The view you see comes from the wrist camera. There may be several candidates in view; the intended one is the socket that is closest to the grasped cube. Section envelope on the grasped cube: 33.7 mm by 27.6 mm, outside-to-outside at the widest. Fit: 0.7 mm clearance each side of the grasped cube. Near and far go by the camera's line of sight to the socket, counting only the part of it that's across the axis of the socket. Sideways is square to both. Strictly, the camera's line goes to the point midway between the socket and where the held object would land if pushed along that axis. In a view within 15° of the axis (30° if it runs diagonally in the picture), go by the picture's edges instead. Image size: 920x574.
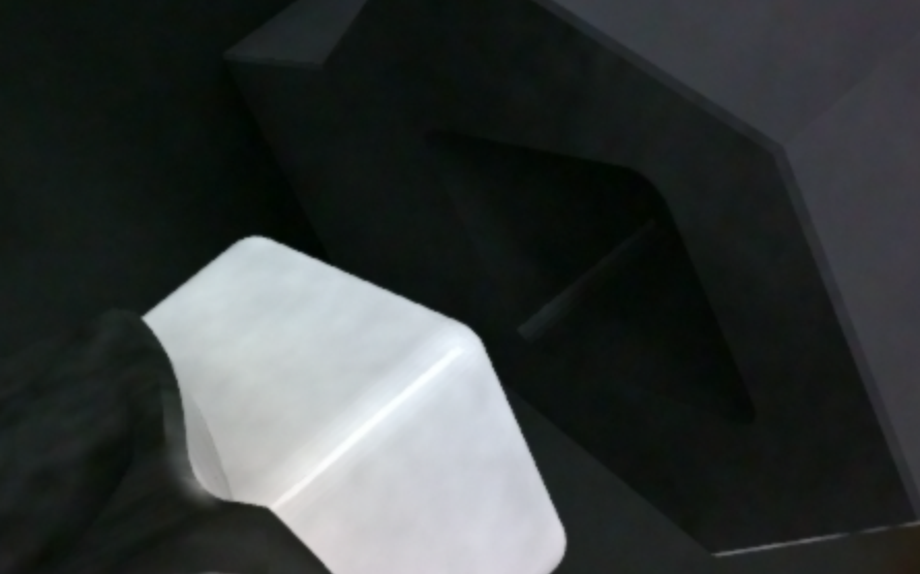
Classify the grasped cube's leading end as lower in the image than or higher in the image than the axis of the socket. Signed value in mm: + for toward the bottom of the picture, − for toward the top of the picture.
-2.0

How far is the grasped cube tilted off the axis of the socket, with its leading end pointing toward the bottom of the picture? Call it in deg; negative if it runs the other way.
-1.3

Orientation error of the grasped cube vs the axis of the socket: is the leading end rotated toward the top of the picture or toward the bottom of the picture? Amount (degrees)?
1.3° up

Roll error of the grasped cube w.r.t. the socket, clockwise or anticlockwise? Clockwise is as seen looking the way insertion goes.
clockwise

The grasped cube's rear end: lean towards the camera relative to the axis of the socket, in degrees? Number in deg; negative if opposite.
0.9

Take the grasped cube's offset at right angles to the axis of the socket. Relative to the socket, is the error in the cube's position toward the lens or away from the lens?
Toward the lens

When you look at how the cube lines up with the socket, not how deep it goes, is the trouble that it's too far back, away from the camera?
No

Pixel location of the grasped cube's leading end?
(412, 378)

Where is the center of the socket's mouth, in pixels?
(579, 269)

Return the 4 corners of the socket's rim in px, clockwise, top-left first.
(415, 124), (653, 172), (765, 433), (523, 345)

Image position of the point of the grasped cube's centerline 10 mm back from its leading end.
(331, 447)

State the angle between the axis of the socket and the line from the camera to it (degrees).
64.2

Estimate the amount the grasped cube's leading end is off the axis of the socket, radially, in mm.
6.0
